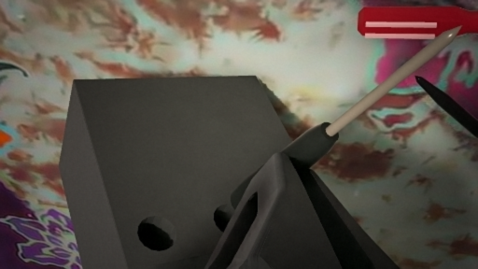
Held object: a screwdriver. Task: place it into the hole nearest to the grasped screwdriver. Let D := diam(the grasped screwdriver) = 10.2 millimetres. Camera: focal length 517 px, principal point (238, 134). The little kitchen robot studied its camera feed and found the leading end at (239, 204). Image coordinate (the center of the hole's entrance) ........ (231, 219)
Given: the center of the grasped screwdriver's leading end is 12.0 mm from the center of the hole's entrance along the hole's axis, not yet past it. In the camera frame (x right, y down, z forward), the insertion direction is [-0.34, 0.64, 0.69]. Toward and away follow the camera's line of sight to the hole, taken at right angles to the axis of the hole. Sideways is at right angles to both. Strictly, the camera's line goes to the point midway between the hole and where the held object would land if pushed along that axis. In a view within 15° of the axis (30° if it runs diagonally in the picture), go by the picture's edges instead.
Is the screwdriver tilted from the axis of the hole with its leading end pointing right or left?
left
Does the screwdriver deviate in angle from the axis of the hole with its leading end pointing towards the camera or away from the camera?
away
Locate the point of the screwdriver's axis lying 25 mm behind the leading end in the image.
(280, 171)
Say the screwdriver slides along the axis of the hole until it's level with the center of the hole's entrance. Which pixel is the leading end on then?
(228, 222)
